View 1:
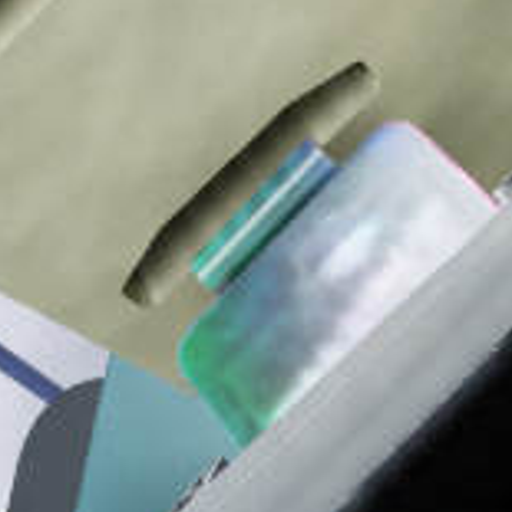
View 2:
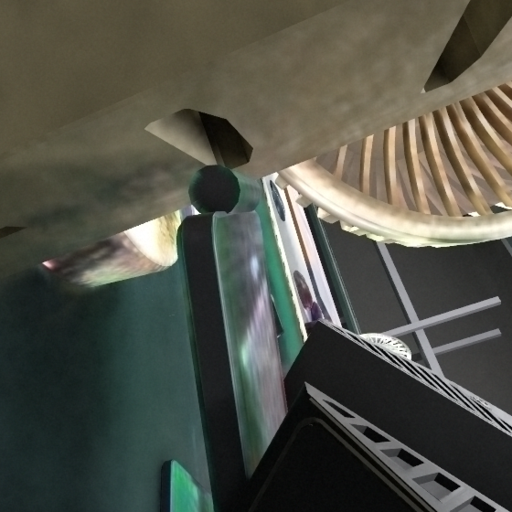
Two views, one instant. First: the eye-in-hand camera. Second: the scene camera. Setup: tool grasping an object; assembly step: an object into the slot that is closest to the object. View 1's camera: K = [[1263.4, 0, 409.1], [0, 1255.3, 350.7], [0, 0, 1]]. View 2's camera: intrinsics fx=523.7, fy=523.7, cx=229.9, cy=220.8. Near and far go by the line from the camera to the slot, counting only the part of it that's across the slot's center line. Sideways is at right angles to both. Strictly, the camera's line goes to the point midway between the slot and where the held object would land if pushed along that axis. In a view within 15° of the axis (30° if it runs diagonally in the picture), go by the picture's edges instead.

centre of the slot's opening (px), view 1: (243, 185)
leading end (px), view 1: (255, 202)
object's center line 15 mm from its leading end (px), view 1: (310, 265)
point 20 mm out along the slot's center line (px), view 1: (293, 263)
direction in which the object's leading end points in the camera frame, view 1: [-0.59, -0.66, 0.47]
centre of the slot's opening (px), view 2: (216, 145)
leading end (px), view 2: (226, 169)
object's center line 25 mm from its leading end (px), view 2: (245, 301)
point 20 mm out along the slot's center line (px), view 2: (251, 245)
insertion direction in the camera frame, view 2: [-0.33, -0.94, 0.11]
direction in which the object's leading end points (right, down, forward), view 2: [-0.14, -0.99, 0.00]
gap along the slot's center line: 5.0 mm
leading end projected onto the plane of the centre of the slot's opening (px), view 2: (217, 145)
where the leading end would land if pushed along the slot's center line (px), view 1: (243, 183)
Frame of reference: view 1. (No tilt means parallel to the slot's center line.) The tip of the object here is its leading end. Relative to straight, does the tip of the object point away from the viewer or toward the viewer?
toward
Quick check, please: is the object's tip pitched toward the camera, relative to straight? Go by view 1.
Yes
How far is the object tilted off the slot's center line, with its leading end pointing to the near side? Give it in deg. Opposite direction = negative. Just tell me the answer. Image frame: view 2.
6
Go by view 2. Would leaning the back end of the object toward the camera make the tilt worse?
No
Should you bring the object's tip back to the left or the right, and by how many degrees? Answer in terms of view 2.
The left, 11°
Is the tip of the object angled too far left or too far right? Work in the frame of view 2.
Too far right
